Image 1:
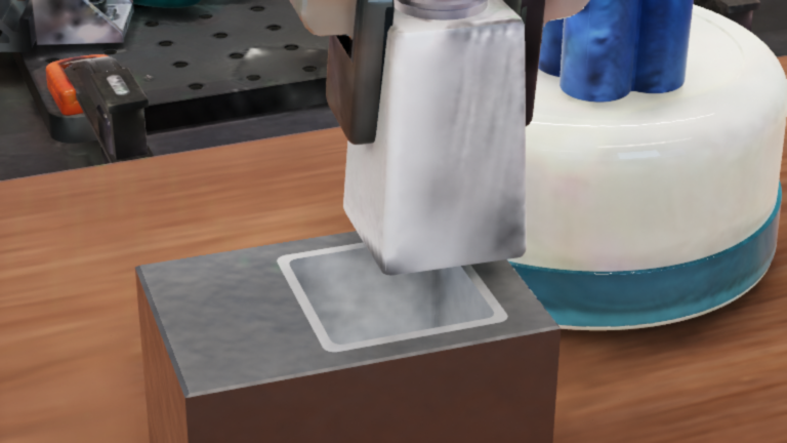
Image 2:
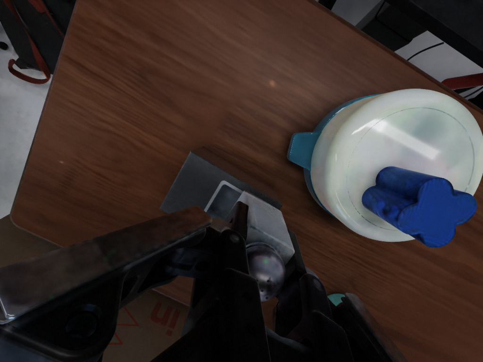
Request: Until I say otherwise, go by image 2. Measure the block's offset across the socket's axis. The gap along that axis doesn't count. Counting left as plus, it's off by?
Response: -16 mm
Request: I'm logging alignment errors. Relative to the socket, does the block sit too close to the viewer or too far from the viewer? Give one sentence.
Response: It sits too close to the viewer.
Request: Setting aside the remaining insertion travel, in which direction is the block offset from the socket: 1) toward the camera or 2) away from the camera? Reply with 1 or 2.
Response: 1
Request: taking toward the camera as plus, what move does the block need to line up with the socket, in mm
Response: -1 mm
